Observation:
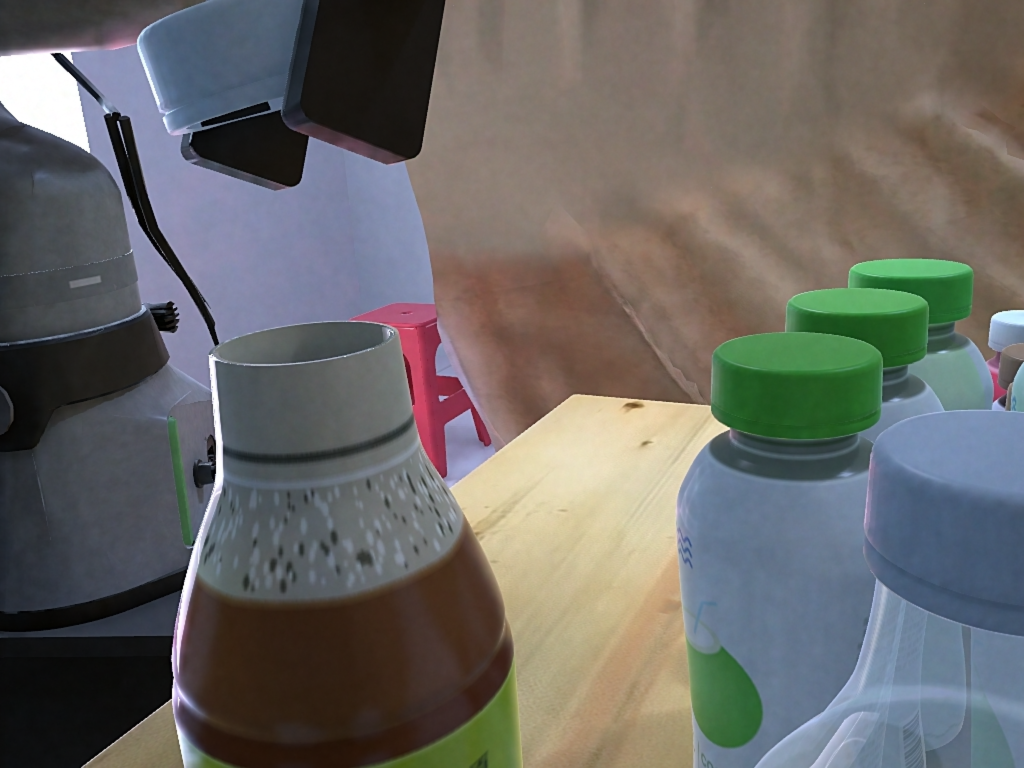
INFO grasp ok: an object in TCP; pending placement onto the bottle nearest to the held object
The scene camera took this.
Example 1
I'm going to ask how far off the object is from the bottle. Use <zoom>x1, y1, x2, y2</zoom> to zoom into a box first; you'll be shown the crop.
<zoom>130, 20, 690, 580</zoom>
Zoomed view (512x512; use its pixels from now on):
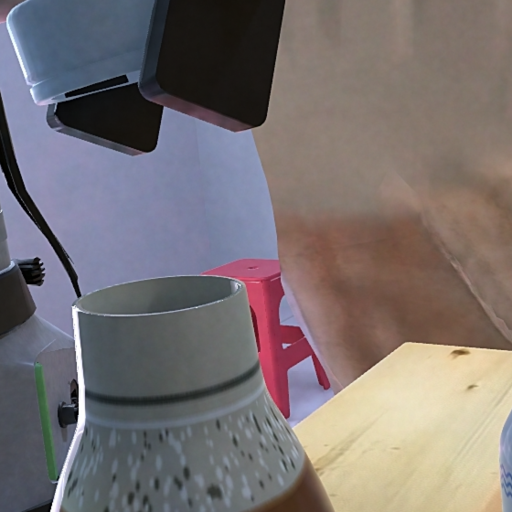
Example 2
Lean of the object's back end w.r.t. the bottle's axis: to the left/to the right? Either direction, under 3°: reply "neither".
Left
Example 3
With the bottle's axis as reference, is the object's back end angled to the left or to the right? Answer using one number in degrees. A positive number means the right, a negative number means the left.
-12.0
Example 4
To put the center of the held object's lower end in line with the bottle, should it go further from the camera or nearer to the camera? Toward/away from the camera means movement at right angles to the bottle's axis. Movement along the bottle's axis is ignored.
Nearer
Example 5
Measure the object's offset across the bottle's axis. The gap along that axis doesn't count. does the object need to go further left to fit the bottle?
yes
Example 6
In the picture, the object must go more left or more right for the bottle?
More left
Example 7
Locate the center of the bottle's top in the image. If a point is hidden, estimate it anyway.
(160, 293)
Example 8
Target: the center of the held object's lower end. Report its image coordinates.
(138, 76)
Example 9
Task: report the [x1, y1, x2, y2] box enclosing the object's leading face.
[35, 47, 236, 105]
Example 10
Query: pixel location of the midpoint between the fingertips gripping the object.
(142, 128)
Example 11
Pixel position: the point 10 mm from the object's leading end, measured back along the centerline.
(119, 22)
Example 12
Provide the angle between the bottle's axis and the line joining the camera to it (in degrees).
77.4°
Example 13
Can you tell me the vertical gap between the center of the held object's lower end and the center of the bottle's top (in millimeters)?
39.4 mm
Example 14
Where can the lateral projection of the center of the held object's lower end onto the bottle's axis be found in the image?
(131, 74)
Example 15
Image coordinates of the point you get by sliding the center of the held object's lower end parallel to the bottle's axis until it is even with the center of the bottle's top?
(164, 279)
